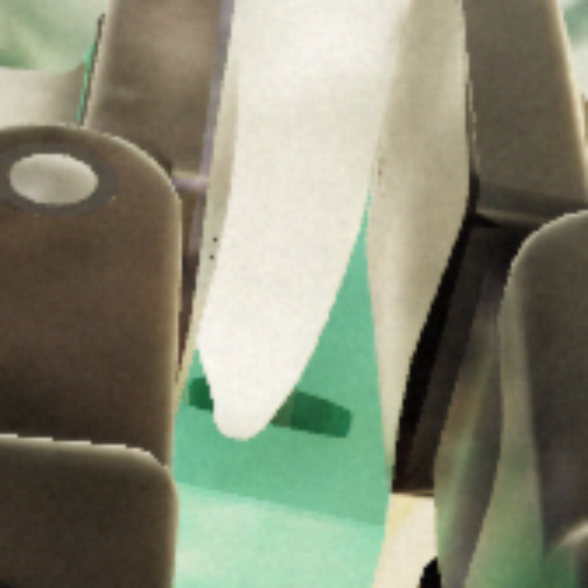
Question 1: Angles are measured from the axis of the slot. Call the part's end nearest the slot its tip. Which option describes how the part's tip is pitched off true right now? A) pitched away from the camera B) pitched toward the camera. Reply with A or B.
A
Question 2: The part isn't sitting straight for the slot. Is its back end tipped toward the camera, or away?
Toward
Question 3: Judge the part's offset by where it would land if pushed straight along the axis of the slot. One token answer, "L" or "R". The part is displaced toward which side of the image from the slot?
L
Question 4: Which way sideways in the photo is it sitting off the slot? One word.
left
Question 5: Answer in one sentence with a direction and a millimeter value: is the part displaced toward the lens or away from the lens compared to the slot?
It is displaced 7.6 mm toward the lens.
